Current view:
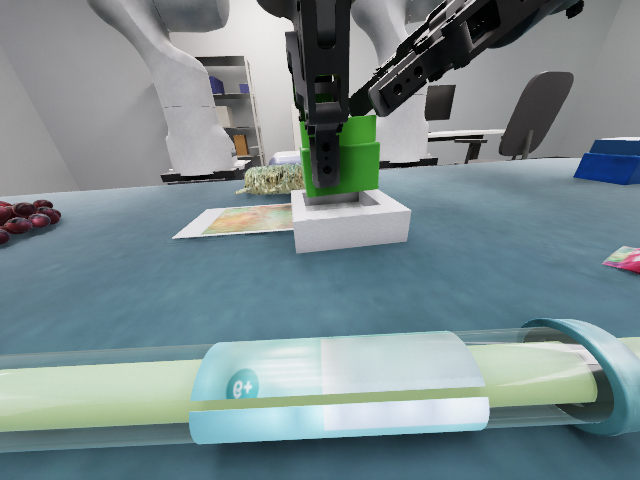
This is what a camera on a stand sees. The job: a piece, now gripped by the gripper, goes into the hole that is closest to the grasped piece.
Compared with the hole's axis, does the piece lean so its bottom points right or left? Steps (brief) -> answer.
Bottom at (336, 184)
10 mm back along its center line: (336, 174)
If it were straight, that would be at (336, 174)
The difference has a component of 0.3 px left
At about 1.04 px/mm, that's 0.3 / 1.04 = 0.3 mm
Its top leans asin(0.3 / 10) = 2° that way, so its bottom points right
=> Right
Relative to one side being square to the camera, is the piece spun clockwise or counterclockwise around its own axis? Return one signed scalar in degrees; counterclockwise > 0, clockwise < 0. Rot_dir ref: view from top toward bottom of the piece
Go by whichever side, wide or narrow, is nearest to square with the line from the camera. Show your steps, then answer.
Across its bottom, its midline runs from (304, 188) to (367, 180)
Square to the camera, that would run from (305, 186) to (368, 182)
So it's rolled about 10° counterclockwise
=> 10
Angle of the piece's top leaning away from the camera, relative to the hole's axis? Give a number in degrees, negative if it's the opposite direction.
-2
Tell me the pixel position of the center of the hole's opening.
(336, 198)
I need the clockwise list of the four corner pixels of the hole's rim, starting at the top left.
(301, 192), (359, 187), (381, 204), (306, 211)
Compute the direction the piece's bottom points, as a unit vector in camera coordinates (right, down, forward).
[0.08, 0.87, 0.48]
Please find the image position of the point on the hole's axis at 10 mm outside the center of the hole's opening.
(336, 188)
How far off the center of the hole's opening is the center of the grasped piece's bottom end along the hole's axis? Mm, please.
12.4 mm
